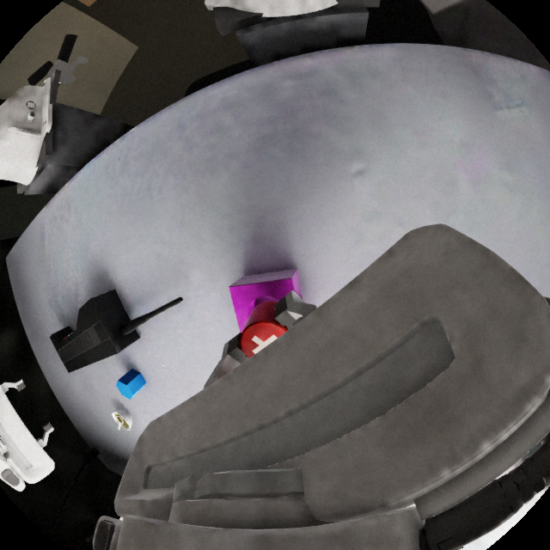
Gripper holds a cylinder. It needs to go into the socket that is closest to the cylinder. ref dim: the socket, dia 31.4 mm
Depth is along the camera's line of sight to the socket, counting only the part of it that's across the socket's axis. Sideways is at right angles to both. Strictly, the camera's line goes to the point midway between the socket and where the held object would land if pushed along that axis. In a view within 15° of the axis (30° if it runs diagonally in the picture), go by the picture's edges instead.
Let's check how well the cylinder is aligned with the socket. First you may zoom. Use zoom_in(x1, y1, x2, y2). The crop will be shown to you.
zoom_in(220, 260, 320, 360)
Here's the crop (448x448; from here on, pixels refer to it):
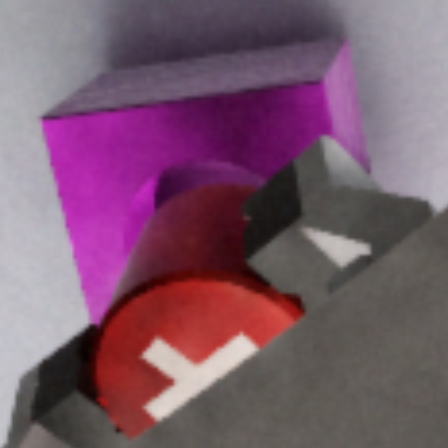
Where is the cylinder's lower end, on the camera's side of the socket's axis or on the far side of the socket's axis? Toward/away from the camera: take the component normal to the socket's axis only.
camera's side
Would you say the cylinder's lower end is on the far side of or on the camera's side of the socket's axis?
camera's side
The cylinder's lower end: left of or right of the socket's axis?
right
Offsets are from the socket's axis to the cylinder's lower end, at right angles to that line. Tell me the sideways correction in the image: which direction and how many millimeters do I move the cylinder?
Left, 4.4 mm
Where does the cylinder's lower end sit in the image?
[231, 274]
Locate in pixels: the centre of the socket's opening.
[213, 249]
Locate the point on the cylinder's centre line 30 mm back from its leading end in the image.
[207, 376]
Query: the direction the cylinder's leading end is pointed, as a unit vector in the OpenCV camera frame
[0.09, -0.26, 0.96]
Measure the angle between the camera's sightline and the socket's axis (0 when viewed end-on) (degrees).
27°
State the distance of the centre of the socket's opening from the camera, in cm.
18.0 cm
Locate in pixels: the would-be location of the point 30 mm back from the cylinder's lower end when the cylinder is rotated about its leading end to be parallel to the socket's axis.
[180, 368]
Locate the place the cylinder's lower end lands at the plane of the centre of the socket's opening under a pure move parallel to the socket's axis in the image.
[248, 241]
